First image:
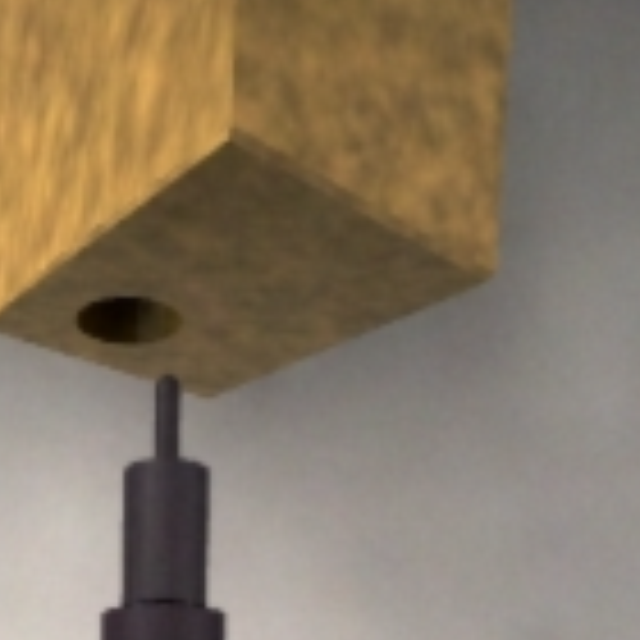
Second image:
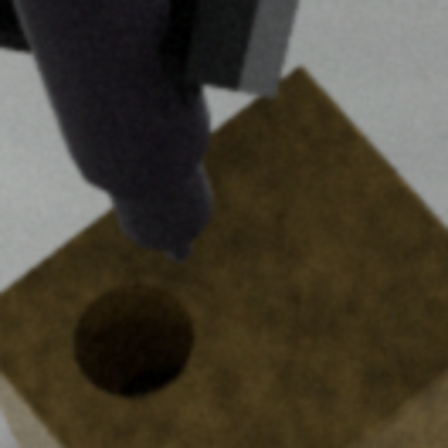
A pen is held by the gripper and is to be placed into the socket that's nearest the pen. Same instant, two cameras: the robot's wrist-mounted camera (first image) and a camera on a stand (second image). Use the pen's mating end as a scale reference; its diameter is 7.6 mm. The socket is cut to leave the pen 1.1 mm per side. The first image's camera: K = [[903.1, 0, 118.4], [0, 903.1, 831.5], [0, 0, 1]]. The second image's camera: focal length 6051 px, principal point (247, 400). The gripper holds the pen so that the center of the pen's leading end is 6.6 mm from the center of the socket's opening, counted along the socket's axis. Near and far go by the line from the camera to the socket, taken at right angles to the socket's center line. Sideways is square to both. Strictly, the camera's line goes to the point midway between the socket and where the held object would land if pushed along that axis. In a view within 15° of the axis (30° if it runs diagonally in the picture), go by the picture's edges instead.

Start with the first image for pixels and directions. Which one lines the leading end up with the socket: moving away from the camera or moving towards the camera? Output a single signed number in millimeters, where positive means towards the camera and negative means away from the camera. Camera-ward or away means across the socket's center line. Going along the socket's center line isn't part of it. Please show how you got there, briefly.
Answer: The first image: leading end at (168, 375), socket at (128, 322)
The second image: leading end at (181, 254), socket at (133, 340)
Let g be the gap along the axis, d the offset away from the first image's camera, and s the offset to the right in the first image
s ≈ 3.7 mm
In the first image it looks 4.0 mm out along the axis: 0.92 g + 0.39 d - 0.01 s = 4.0
In the second image it looks 4.7 mm out along the axis: 0.44 g - 0.72 d - 0.54 s = 4.7
Solving: g = 6.6 mm, d = -5.3 mm
=> -5.3

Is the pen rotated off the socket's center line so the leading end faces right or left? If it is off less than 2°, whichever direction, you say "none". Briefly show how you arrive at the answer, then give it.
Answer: Leading end at (168, 375)
20 mm back along its center line: (163, 607)
If it were straight, that would be at (162, 608)
The difference has a component of 1.4 px right
At about 11.16 px/mm, that's 1.4 / 11.16 = 0.1 mm
Its rear end leans asin(0.1 / 20) = 0° that way
=> none
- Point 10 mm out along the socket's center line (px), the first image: (126, 434)
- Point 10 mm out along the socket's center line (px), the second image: (111, 288)
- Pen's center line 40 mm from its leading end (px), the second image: (98, 11)
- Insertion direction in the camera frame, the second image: [0.16, 0.39, 0.91]
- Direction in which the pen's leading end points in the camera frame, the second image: [0.14, 0.42, 0.90]
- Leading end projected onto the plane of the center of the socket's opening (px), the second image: (194, 288)
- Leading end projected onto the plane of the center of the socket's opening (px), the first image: (170, 295)
